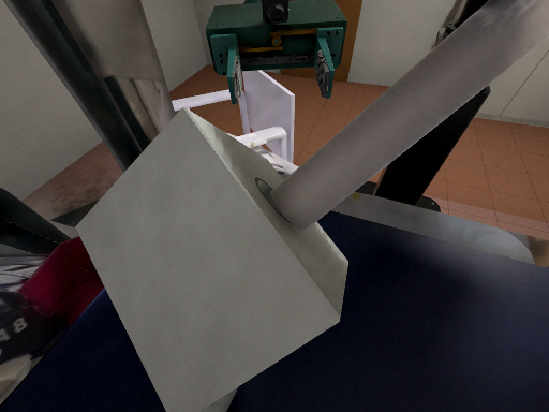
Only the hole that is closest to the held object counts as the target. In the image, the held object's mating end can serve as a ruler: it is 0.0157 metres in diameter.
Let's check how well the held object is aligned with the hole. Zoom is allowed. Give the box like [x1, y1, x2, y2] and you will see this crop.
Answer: [250, 20, 490, 260]
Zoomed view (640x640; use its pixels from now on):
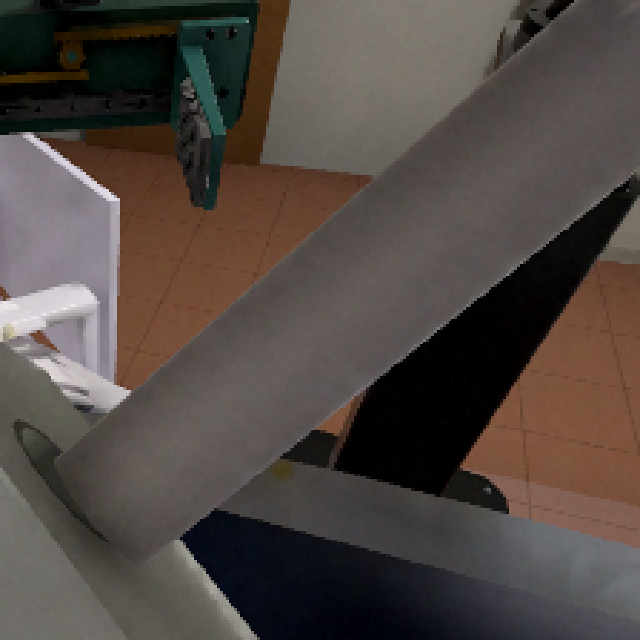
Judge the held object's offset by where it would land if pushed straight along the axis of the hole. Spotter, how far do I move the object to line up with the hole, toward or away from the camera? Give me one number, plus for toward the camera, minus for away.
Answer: -4 mm
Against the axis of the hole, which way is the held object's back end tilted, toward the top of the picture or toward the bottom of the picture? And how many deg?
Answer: 0°
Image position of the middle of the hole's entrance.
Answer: [69, 481]
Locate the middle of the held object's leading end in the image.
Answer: [100, 510]
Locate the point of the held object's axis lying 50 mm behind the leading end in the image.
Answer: [482, 190]
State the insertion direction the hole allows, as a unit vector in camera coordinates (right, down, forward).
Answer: [-0.74, 0.63, 0.23]
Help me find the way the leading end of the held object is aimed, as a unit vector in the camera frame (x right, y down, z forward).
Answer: [-0.74, 0.63, 0.22]
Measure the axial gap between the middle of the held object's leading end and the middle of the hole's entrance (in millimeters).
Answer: 1 mm
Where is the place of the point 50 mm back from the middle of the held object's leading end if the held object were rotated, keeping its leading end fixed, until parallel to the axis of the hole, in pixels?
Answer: [486, 189]
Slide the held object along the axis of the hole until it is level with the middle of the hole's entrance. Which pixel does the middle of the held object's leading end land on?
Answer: [91, 518]
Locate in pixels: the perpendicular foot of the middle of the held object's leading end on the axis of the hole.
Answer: [78, 474]
